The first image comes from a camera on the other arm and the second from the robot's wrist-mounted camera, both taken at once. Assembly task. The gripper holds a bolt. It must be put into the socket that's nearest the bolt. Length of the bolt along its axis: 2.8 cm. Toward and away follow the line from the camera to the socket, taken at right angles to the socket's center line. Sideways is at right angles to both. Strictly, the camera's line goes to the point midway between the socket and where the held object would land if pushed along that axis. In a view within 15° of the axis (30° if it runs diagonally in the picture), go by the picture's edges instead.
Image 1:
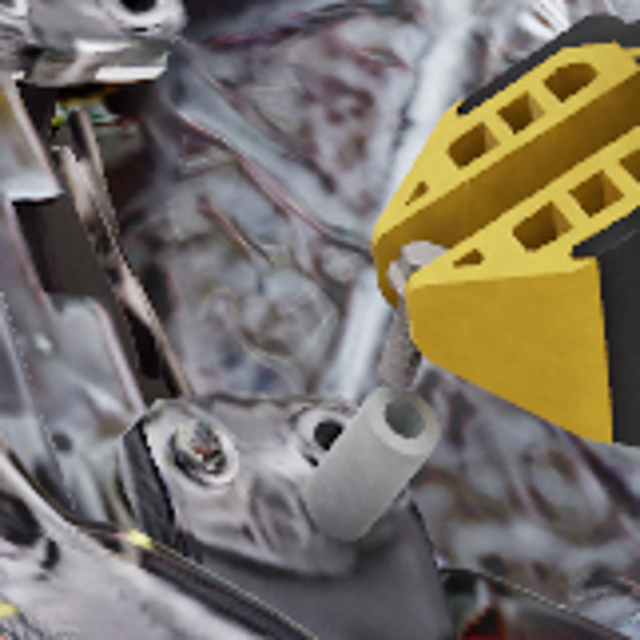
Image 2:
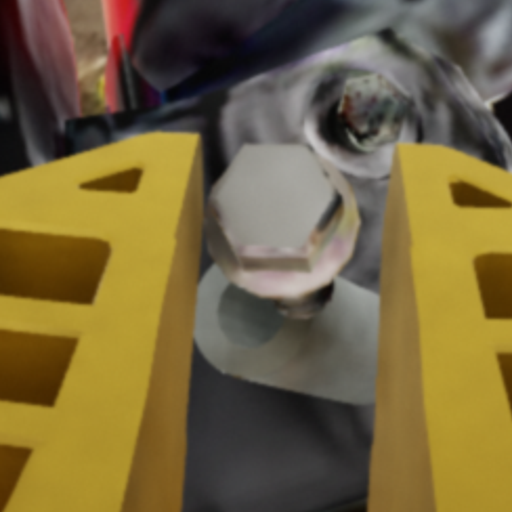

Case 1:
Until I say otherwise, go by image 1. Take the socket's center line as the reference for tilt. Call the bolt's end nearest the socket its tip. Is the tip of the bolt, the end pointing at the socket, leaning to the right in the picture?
Yes
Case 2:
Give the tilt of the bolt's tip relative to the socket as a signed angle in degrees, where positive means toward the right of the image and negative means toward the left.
+16°
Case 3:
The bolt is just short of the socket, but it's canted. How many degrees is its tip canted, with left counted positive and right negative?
-16°
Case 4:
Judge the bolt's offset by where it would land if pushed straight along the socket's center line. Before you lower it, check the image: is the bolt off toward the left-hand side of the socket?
Yes
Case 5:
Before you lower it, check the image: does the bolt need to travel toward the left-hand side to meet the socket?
No
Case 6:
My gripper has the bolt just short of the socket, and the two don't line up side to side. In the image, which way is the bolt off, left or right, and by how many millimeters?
Left, 5 mm
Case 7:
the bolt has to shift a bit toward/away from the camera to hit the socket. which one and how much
toward, 4 mm
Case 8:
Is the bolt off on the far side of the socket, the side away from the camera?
Yes
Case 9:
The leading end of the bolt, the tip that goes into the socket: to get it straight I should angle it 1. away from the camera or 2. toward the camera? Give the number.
1
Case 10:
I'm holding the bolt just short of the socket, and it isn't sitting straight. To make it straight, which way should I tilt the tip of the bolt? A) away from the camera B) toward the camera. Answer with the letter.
A
